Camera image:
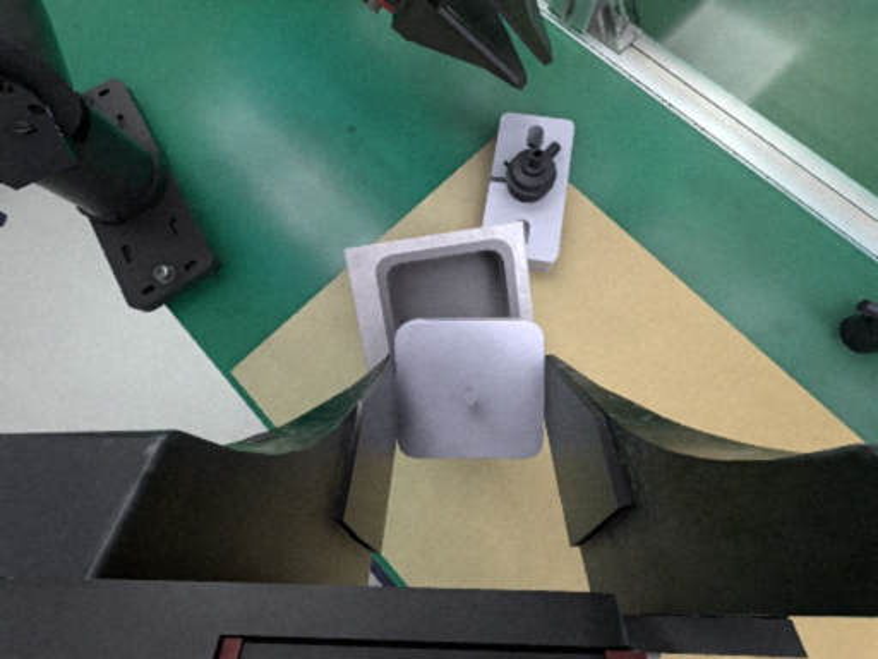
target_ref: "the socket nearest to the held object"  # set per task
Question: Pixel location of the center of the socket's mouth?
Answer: x=451, y=312

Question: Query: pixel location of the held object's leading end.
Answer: x=467, y=378

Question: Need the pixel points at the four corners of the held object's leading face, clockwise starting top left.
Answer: x=401, y=318, x=532, y=316, x=532, y=438, x=404, y=438

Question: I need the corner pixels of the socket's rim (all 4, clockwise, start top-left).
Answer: x=383, y=265, x=502, y=247, x=515, y=356, x=402, y=372

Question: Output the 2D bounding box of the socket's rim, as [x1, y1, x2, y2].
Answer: [383, 247, 515, 372]

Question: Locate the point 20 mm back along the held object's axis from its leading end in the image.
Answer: x=469, y=390

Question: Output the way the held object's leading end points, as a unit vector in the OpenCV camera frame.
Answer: [0.04, -0.08, 1.00]

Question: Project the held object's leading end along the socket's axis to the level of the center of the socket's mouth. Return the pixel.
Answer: x=463, y=362

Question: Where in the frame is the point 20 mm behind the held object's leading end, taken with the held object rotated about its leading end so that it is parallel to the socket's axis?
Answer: x=471, y=395

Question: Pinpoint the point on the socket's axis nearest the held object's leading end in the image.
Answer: x=452, y=320

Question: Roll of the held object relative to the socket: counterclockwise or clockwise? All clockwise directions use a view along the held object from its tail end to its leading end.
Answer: clockwise

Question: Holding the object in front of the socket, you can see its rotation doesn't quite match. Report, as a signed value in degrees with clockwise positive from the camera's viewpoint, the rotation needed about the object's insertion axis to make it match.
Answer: -7.6 degrees

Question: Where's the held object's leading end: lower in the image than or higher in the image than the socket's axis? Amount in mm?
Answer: lower, 25.2 mm

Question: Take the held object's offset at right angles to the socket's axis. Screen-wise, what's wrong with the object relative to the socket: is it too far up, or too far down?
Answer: It's too far down on the screen.

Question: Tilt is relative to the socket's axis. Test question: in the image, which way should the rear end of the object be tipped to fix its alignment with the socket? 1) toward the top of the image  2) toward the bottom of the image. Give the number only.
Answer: 2

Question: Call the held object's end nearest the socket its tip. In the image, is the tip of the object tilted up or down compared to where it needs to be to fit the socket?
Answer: down
